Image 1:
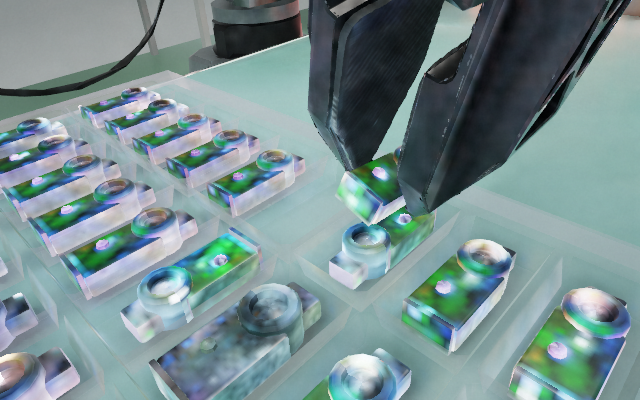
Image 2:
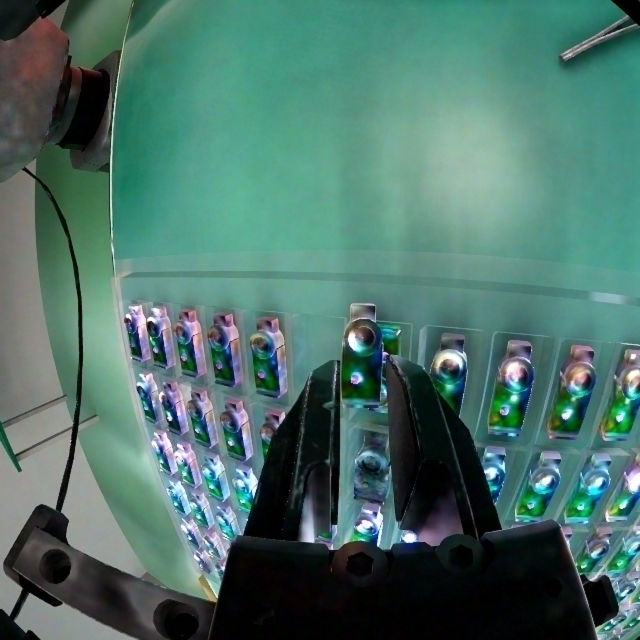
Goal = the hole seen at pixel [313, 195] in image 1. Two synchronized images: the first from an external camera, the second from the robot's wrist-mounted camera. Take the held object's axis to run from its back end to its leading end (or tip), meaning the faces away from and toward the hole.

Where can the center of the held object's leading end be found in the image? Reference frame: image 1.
(389, 189)
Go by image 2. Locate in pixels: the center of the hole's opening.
(316, 368)
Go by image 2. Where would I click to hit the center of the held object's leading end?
(361, 352)
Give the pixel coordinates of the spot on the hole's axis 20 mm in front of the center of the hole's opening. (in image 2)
(291, 390)
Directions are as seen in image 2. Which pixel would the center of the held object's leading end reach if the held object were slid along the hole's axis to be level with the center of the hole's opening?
(365, 348)
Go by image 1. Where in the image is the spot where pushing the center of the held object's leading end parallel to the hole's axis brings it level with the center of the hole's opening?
(388, 203)
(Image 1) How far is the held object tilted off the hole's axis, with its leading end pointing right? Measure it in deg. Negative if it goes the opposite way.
-20
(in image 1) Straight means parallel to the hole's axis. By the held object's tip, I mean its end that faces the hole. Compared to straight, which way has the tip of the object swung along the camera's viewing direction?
Away from the camera
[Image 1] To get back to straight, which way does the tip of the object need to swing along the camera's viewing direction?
Toward the camera
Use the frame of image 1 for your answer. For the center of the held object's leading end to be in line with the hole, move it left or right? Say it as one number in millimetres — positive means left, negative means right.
21
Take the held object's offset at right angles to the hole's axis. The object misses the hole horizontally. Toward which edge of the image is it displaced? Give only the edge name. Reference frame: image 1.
right
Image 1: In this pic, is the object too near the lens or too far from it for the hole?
Too near
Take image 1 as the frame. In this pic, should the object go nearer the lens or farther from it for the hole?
Farther
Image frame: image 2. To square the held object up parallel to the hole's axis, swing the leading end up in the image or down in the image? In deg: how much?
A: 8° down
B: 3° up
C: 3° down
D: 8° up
D
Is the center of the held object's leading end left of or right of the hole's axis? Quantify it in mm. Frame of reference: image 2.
right, 18 mm
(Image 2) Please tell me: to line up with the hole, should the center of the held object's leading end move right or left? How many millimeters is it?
left, 18 mm
